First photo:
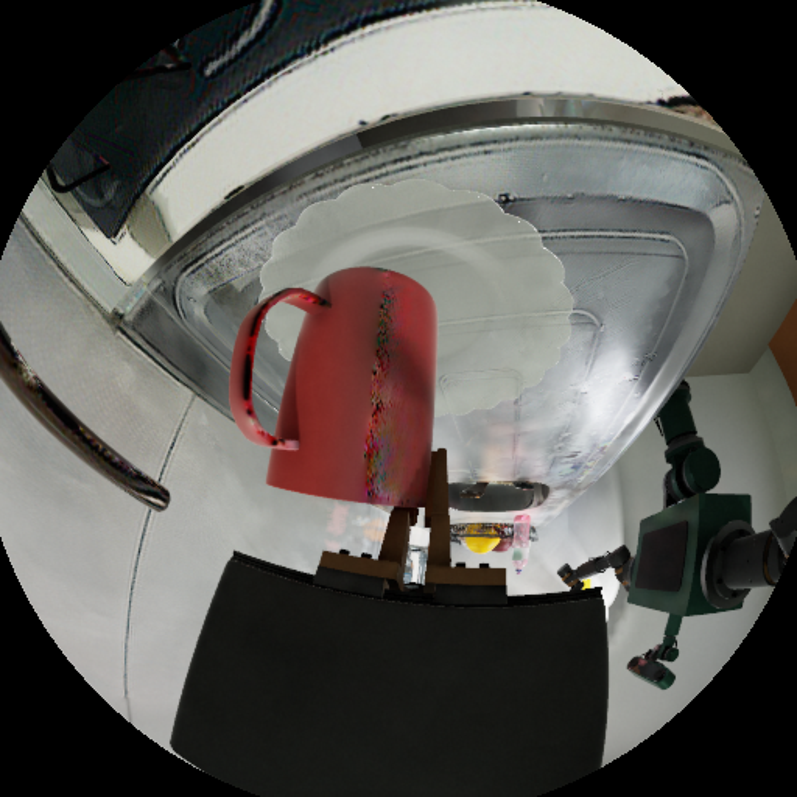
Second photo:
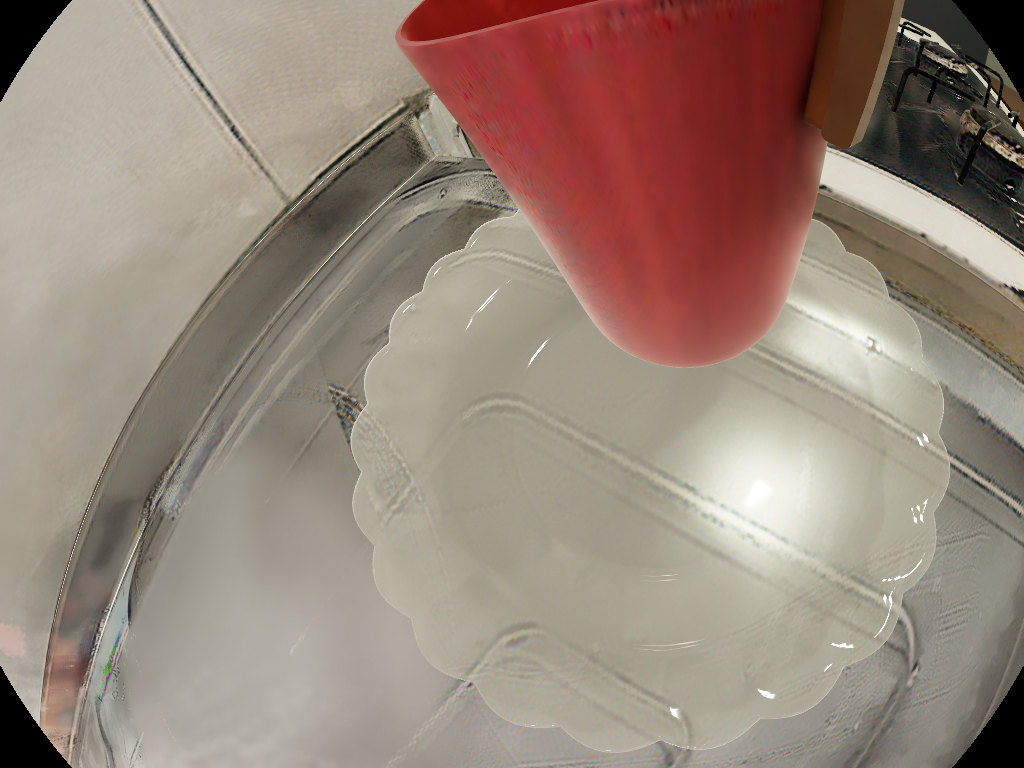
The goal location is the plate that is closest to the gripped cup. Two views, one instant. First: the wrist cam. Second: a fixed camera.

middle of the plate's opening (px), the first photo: (410, 340)
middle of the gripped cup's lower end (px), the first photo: (374, 307)
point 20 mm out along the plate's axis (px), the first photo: (407, 363)
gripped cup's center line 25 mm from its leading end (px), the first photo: (367, 344)
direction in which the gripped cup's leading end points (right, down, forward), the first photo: [0.11, -0.94, 0.33]
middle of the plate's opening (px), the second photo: (658, 381)
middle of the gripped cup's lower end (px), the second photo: (682, 269)
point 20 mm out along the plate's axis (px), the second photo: (660, 347)
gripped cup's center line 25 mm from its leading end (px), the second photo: (675, 223)
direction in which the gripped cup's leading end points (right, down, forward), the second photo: [0.42, 0.32, 0.85]
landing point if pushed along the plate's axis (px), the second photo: (681, 283)
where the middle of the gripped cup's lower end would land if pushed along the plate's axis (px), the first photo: (376, 299)

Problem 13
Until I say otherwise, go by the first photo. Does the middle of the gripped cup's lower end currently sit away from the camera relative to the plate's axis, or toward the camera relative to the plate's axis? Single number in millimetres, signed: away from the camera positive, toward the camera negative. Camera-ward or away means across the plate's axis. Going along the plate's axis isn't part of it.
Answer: -31

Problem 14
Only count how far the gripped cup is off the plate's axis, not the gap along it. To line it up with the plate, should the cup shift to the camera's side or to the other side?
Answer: the other side

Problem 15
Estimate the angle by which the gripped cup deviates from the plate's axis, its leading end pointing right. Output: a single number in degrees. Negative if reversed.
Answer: -2

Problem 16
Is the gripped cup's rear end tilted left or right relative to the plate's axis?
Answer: right

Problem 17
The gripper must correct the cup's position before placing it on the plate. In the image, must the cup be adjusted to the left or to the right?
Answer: To the right

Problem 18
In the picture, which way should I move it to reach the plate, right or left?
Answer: right

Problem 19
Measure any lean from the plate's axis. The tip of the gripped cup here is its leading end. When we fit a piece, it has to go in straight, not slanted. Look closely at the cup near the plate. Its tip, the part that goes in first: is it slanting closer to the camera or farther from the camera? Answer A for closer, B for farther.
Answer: A
